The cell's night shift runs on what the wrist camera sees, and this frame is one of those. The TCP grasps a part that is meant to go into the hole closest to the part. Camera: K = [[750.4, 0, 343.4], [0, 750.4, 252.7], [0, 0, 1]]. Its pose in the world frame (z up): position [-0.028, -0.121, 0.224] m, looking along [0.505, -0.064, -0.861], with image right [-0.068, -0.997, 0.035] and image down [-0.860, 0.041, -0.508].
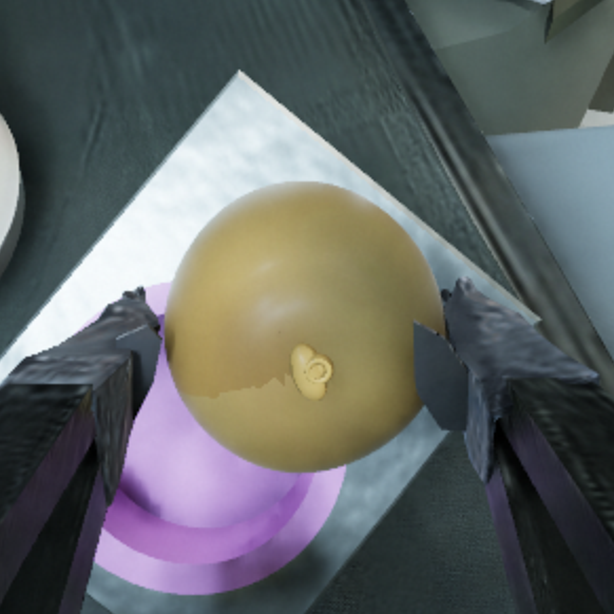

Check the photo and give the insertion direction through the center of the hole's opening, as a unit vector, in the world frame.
[0.50, 0.00, -0.86]
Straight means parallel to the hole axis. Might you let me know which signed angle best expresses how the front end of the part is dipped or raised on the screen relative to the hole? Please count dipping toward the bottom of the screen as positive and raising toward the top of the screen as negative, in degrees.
-11.6°
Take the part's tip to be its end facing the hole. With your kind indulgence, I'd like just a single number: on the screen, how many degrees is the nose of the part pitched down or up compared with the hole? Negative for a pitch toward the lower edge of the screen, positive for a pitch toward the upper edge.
+11.6°
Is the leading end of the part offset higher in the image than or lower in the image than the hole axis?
higher
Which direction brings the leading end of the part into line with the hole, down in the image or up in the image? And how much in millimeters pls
down, 25.8 mm
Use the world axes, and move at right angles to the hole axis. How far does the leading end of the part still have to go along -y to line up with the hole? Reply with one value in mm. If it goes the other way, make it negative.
-22.5
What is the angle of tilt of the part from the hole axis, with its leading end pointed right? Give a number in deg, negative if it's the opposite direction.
-0.4
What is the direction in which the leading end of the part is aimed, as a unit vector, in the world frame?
[0.67, 0.00, -0.75]
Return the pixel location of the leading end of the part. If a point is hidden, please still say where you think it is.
(306,309)
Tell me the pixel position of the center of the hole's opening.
(195,437)
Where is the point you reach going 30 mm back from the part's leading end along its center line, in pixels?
(310,367)
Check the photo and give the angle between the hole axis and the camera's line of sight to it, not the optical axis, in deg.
15.1°
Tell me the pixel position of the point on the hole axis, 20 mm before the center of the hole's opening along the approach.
(179,465)
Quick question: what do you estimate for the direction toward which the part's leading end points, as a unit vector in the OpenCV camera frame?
[-0.07, -0.19, 0.98]
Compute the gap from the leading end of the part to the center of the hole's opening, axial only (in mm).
14.6 mm
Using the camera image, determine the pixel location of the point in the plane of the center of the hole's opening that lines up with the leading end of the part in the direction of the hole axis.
(305,304)
